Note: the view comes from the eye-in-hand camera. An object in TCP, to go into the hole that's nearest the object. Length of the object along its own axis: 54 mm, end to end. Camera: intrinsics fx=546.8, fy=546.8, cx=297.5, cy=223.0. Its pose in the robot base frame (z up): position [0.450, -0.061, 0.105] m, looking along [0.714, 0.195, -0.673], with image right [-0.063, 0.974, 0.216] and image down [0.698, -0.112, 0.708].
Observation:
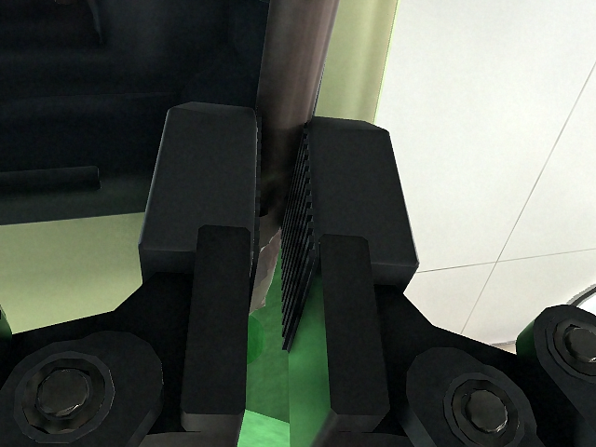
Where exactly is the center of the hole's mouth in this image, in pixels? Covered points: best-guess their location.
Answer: (231, 338)
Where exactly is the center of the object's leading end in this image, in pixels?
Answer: (245, 309)
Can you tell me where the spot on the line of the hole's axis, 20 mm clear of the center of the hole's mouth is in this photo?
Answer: (233, 252)
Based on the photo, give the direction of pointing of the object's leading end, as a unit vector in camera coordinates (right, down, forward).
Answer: [-0.17, 0.63, 0.76]
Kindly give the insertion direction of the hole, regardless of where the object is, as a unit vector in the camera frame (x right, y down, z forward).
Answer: [-0.10, 0.70, 0.71]
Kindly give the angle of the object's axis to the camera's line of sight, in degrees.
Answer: 30.8°
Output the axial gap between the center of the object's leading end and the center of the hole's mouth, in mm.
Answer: 5.3 mm
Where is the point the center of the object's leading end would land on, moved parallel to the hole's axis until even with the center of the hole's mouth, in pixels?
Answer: (244, 329)
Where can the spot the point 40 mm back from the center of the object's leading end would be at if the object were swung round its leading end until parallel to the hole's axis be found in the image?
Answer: (259, 71)
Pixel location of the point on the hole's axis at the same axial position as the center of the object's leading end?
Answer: (231, 318)
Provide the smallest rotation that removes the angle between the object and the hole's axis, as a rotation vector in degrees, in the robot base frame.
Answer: [0, -6, 3]
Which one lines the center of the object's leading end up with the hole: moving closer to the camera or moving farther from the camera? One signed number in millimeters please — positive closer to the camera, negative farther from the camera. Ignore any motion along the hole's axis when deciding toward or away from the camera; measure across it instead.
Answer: 1.7
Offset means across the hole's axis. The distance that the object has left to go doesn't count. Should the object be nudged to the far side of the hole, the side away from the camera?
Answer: No
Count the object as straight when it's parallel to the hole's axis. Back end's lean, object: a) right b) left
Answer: a
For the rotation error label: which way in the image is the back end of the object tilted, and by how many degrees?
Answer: Right, 3.7°
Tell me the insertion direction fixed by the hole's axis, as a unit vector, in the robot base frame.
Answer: [1.00, -0.04, 0.00]
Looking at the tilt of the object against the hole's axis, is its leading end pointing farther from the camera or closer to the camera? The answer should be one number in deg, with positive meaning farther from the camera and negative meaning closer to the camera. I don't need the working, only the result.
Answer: 5.2
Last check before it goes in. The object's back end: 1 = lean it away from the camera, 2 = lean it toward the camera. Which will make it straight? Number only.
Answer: 1
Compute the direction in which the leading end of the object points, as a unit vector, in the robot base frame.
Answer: [0.99, -0.09, -0.10]
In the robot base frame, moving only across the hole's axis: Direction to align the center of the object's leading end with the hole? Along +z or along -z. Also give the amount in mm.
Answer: +z, 1.3 mm
